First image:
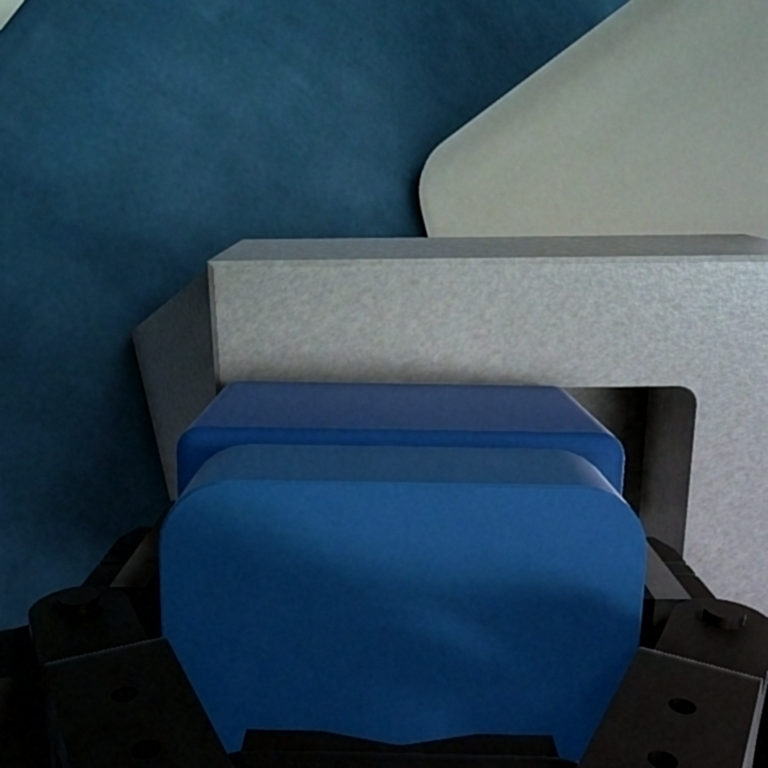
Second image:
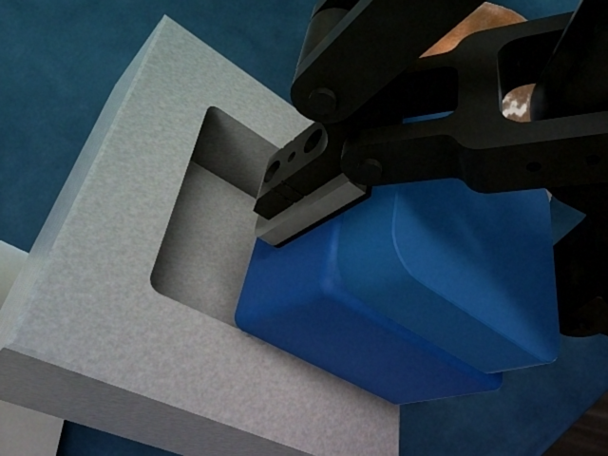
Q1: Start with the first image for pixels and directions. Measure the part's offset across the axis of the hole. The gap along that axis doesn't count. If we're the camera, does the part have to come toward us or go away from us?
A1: away from us
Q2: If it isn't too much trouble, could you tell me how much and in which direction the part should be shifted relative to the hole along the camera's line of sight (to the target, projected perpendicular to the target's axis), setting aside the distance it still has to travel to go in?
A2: 7.2 mm away from the camera
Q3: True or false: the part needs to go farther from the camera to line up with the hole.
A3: True
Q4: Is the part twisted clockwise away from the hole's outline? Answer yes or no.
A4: Yes
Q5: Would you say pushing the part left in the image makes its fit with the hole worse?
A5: Yes
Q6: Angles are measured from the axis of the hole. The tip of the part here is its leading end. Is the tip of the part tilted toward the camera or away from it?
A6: away
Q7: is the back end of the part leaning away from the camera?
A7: no
